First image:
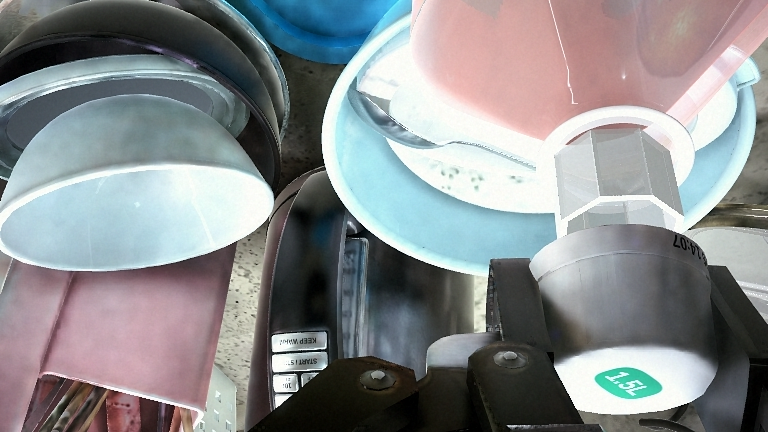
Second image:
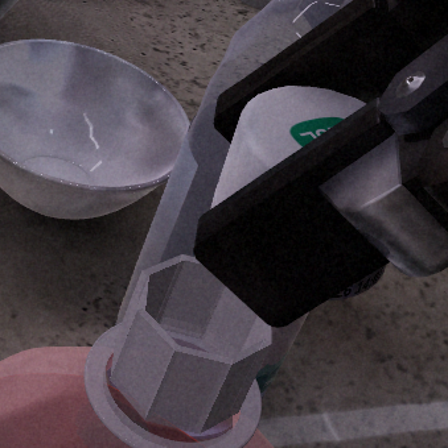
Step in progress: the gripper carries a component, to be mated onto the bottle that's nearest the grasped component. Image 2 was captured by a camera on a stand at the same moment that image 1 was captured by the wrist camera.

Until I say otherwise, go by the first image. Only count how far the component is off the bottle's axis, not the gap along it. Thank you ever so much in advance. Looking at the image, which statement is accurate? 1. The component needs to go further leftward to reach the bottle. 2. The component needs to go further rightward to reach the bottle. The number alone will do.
2
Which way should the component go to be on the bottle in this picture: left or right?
right
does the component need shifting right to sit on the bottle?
yes
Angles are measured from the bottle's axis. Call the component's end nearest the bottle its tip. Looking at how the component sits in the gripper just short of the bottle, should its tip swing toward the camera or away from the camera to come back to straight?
Its tip should swing 5.6° away from the camera.
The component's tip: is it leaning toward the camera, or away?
toward
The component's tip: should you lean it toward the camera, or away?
away
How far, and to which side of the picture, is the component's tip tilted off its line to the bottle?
1.8° to the right
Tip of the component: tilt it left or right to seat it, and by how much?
Left by 1.8°
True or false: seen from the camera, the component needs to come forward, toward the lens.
False
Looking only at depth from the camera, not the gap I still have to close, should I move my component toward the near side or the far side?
Toward the far side.
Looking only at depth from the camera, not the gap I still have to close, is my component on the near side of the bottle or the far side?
It's on the near side.
